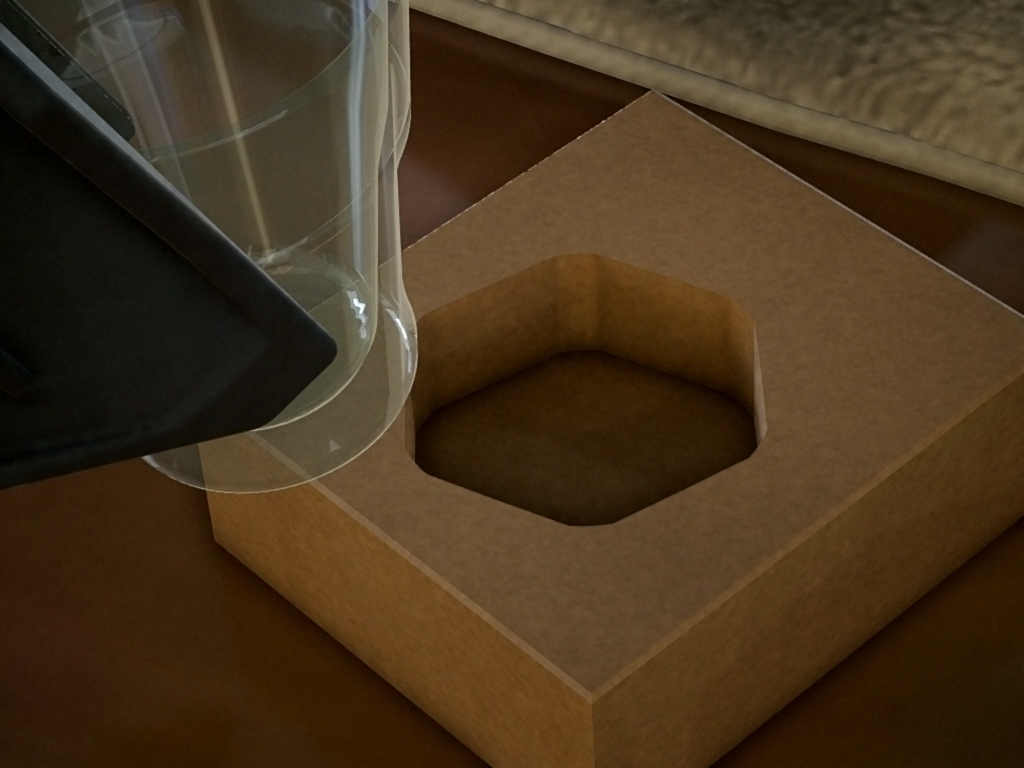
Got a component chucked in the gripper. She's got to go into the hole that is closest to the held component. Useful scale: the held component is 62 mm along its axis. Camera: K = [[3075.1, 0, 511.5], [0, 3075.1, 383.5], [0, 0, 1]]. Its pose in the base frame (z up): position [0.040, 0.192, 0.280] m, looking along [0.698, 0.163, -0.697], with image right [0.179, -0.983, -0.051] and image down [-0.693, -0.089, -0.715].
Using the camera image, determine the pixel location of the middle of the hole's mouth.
[582, 383]

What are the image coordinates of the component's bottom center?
[268, 383]

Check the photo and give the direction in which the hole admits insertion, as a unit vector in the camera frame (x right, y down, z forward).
[0.05, 0.72, 0.70]

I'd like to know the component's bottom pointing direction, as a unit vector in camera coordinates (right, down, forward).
[0.14, 0.67, 0.73]

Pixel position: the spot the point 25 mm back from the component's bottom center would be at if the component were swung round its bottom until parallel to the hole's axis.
[245, 223]

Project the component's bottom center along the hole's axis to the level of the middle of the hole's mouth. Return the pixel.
[270, 397]

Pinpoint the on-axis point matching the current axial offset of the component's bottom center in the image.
[582, 369]

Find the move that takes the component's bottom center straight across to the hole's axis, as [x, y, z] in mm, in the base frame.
[7.0, -36.2, 0.0]

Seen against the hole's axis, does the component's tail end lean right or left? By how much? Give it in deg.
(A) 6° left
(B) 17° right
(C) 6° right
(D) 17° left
A

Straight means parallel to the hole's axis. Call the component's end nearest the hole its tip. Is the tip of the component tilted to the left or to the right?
The tip is tilted to the right.

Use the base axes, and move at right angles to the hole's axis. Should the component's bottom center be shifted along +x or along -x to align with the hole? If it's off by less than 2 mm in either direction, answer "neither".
+x

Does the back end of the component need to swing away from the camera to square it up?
Yes

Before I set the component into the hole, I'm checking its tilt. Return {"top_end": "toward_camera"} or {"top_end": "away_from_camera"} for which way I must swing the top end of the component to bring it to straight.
{"top_end": "away_from_camera"}
